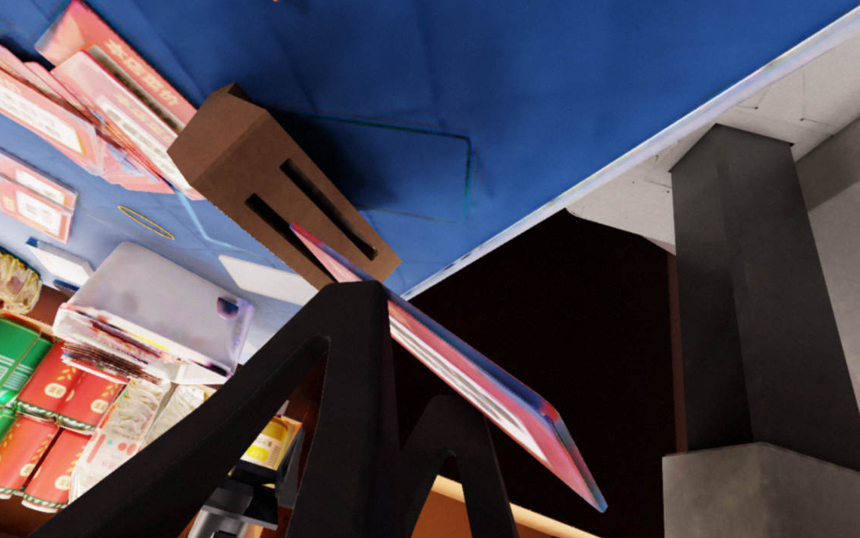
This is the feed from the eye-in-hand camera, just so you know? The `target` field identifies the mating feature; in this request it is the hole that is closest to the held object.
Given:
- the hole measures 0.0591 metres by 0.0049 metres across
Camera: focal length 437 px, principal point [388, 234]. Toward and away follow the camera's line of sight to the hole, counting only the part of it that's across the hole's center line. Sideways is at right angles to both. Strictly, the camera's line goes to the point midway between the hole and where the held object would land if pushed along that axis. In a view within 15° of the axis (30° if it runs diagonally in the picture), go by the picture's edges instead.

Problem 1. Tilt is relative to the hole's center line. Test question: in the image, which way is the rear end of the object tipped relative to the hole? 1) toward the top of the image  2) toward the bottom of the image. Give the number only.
1
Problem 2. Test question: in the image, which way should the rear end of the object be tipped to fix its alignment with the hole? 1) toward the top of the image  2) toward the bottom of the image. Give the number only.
2
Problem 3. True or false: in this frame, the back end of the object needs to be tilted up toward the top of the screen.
False
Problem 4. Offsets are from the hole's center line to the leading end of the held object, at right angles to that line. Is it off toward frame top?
Yes
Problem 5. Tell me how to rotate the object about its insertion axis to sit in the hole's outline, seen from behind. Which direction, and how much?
Counterclockwise, 5 degrees
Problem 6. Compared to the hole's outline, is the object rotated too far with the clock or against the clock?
with
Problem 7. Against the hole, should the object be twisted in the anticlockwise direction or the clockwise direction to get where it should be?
anticlockwise
